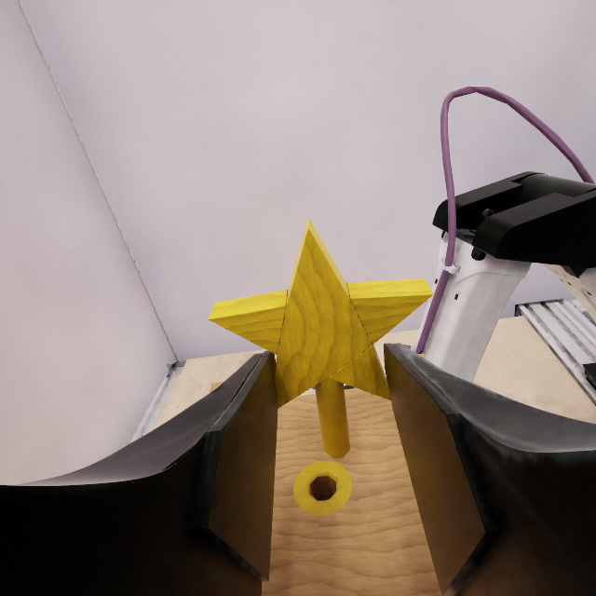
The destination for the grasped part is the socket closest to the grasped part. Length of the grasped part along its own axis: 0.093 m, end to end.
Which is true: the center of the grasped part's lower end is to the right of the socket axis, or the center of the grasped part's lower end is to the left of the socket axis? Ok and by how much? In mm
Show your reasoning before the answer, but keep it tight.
Bottom at (337, 450), socket at (322, 486)
Gap along the axis ≈ 15.2 mm
Pushed straight in, it lands at (343, 475)
Its miss has a component of 22.8 px to the right
Scale that way ≈ 2.46 px/mm
Offset = 22.8 / 2.46 = 9.3 mm
Answer: 9.3 mm right
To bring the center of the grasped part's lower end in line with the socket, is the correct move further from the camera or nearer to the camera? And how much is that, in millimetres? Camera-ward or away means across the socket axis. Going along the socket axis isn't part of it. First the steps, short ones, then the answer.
Bottom at (337, 450), socket at (322, 486)
Gap along the axis ≈ 15.2 mm
Pushed straight in, it lands at (343, 475)
Its miss has a component of 4.8 px further from the camera
Scale that way ≈ 2.19 px/mm
Offset = 4.8 / 2.19 = 2.2 mm
Answer: 2.2 mm nearer
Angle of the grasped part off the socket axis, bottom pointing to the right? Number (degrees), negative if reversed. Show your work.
Bottom at (337, 450)
50 mm back along its center line: (324, 345)
If it were straight, that would be at (314, 348)
The difference has a component of 10.4 px to the right
At about 3.02 px/mm, that's 10.4 / 3.02 = 3.4 mm
Its rear end leans asin(3.4 / 50) = 4° that way, so its bottom points to the left
Answer: -4
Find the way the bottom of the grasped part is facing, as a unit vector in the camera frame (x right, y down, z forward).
[0.14, 0.88, 0.46]
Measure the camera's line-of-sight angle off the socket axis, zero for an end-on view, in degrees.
36
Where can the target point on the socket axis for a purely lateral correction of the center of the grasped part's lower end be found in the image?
(315, 461)
